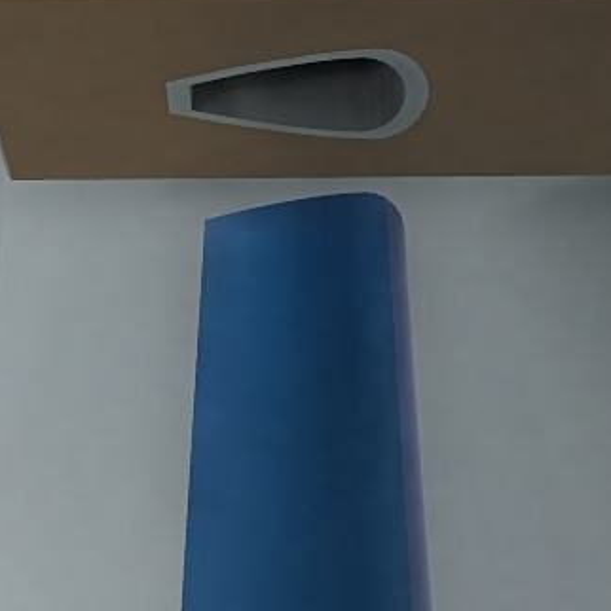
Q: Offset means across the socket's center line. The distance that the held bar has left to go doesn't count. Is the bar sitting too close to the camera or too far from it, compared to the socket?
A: Too close
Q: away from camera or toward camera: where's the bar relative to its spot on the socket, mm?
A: toward camera, 1.6 mm
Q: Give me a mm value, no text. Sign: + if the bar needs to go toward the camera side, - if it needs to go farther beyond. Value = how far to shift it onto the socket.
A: -1.6
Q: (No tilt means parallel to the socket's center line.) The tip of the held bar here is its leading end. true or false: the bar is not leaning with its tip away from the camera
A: false
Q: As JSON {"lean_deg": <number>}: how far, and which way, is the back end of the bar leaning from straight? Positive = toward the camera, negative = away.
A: {"lean_deg": 17}
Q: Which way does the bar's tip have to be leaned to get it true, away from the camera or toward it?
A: Toward
